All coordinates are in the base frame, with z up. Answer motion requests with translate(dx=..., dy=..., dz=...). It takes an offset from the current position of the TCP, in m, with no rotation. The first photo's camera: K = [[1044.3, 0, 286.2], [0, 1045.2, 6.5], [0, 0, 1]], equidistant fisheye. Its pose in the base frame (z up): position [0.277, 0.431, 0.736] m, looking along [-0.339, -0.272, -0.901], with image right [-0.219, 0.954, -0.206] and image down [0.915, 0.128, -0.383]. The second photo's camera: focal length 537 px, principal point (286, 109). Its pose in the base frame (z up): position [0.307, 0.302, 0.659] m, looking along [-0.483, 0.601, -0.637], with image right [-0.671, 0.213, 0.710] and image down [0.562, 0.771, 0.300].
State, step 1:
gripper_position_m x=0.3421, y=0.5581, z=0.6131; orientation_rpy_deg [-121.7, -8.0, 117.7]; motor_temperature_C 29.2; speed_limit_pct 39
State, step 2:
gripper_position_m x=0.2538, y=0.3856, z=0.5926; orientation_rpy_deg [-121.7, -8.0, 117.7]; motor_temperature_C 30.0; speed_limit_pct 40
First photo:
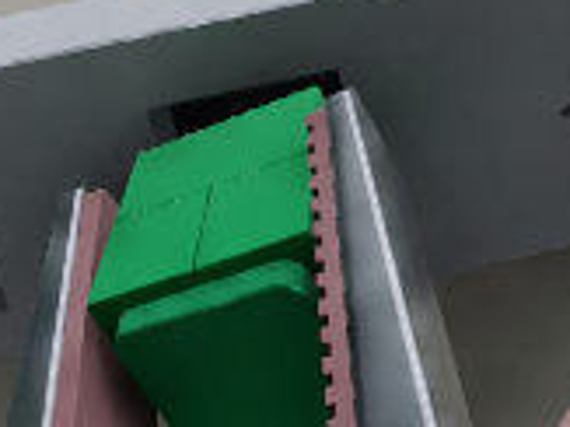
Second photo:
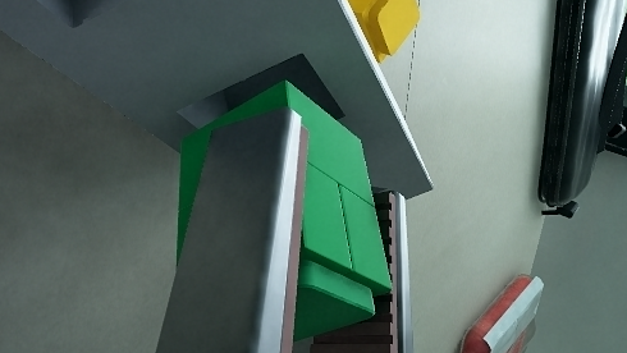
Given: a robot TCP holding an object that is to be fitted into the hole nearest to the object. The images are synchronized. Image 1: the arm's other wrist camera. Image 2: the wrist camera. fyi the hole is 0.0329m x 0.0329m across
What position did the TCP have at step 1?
x=0.3421, y=0.5581, z=0.6131
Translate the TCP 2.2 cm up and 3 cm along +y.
translate(dx=0.0000, dy=0.0300, dz=0.0220)
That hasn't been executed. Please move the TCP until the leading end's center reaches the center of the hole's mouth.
translate(dx=-0.0044, dy=-0.0029, dz=-0.0055)
